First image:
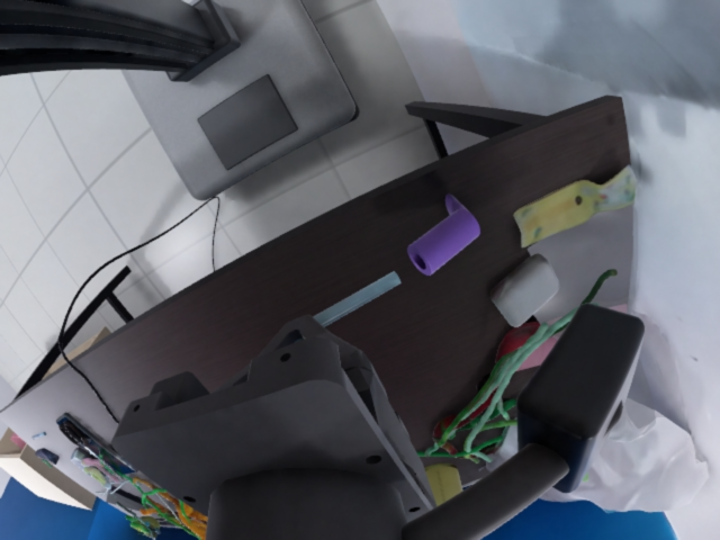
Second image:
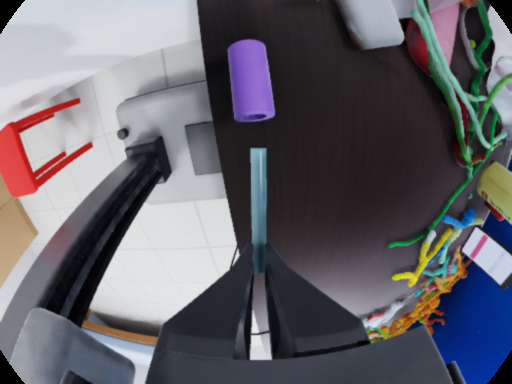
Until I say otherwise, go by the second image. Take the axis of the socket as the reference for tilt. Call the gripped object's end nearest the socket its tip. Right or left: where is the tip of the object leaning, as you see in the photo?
right

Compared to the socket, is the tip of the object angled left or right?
Right.

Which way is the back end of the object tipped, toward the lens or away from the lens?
Away from the lens

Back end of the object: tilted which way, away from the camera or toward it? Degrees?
Away from the camera, 4°

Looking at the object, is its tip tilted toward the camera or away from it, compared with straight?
toward
